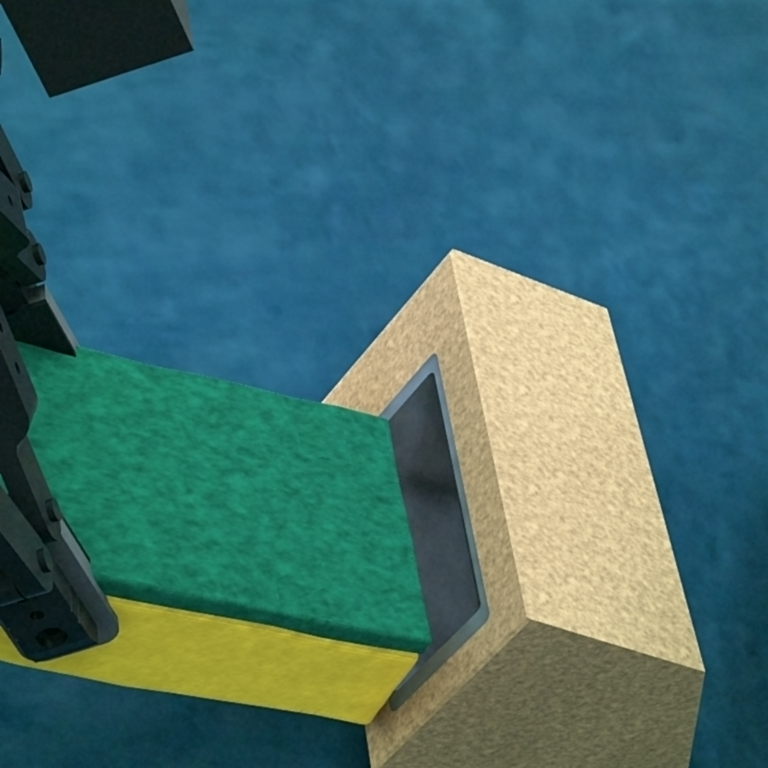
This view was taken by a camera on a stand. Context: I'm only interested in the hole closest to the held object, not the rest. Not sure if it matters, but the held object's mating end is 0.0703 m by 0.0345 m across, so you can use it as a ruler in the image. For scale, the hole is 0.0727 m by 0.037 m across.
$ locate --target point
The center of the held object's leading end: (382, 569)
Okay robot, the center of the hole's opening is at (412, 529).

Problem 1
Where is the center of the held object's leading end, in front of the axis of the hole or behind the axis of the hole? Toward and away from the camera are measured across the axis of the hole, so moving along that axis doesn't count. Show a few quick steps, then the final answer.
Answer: Leading end at (382, 569), hole at (412, 529)
Gap along the axis ≈ 2.7 mm
Pushed straight in, it lands at (391, 572)
Its miss has a component of 7.3 px away from the viewer
Scale that way ≈ 2.12 px/mm
Offset = 7.3 / 2.12 = 3.4 mm
Answer: Behind
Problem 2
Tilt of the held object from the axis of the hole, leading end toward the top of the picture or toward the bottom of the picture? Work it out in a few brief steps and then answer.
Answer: Leading end at (382, 569)
50 mm back along its center line: (186, 529)
If it were straight, that would be at (197, 513)
The difference has a component of 18.8 px toward the bottom of the picture
At about 4.44 px/mm, that's 18.8 / 4.44 = 4.2 mm
Its rear end leans asin(4.2 / 50) = 5° that way, so its leading end points toward the top of the picture
Answer: Up
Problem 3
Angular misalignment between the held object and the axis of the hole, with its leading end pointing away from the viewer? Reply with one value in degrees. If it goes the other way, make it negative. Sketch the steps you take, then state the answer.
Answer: If it were straight, the held object would be seen about 60° from end-on
It's seen about 65° from end-on
Its rear end leans 65 - 60 = 5° away from the viewer, so its leading end points toward the viewer
Answer: -5
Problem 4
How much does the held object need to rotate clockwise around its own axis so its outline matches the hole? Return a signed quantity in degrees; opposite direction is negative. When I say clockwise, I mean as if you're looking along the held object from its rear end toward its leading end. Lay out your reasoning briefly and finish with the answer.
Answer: Across its leading end, its midline runs from (362, 461) to (404, 687)
Matched to the hole, that would run from (364, 459) to (402, 689)
So it's rolled about 1° anticlockwise
Answer: 1
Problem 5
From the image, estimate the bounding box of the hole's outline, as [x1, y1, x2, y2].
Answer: [353, 368, 481, 698]
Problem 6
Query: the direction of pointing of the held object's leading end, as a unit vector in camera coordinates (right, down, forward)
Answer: [0.89, 0.21, 0.41]
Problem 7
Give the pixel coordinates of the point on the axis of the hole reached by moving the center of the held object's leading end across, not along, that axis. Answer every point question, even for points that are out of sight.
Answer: (403, 526)
